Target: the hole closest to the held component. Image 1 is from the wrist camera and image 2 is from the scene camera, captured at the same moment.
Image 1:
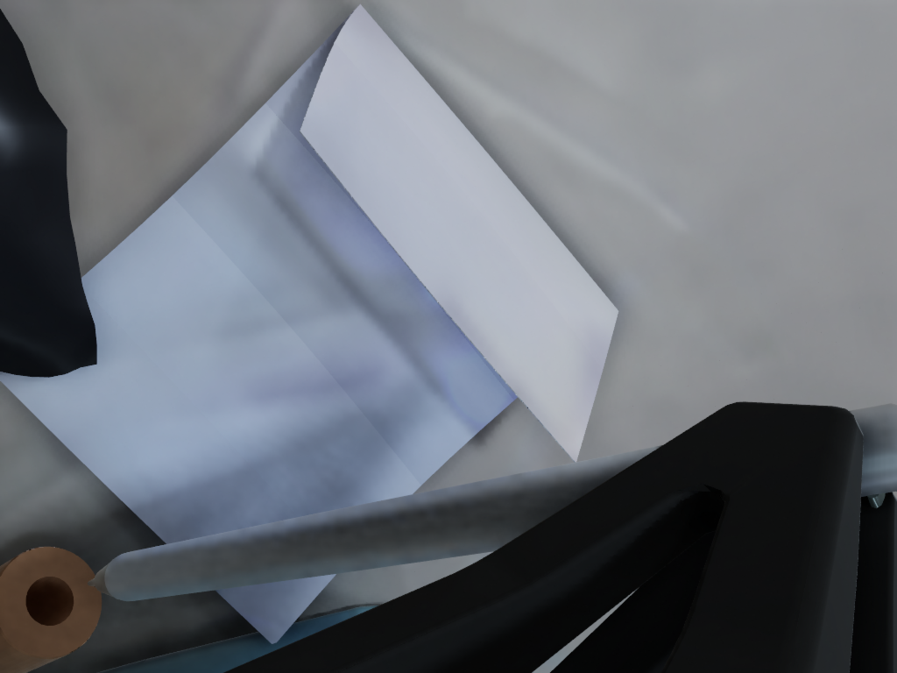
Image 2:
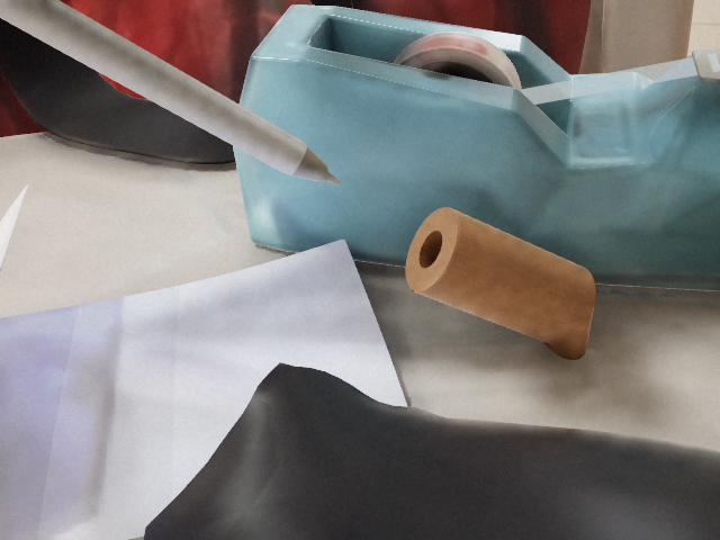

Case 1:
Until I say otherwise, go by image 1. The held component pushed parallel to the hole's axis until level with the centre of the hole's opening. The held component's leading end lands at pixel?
(16, 621)
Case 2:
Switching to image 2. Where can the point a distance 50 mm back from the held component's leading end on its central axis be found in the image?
(139, 70)
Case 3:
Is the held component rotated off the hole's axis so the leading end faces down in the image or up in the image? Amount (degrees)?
Down, 6 deg
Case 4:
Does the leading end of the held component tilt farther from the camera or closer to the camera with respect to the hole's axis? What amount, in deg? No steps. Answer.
Closer, 8 deg
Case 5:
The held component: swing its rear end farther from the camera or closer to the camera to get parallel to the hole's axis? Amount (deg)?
Closer, 8 deg
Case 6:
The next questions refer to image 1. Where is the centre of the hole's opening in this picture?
(50, 600)
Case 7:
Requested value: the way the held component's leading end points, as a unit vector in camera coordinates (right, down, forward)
[-0.77, 0.24, 0.59]
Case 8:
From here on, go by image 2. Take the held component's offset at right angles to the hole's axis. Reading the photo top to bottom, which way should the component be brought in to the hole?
Toward the bottom
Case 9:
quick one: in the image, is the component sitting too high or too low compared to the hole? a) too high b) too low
a
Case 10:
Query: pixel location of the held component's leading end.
(340, 183)
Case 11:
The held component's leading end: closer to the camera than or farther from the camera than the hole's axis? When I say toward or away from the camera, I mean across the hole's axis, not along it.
Closer
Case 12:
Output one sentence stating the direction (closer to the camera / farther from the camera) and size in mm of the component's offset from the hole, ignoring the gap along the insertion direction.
The component is 5.0 mm closer to the camera.
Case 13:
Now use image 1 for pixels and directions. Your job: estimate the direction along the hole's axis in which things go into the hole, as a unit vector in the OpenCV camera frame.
[-0.69, 0.39, 0.61]
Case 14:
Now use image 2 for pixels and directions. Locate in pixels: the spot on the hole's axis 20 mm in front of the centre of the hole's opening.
(362, 221)
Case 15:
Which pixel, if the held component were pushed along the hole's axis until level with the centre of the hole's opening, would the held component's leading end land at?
(449, 230)
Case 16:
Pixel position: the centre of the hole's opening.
(430, 249)
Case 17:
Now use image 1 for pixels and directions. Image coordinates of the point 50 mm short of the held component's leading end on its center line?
(272, 553)
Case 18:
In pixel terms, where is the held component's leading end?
(89, 583)
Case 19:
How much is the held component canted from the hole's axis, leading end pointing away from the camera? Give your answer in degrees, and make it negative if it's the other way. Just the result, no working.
-1
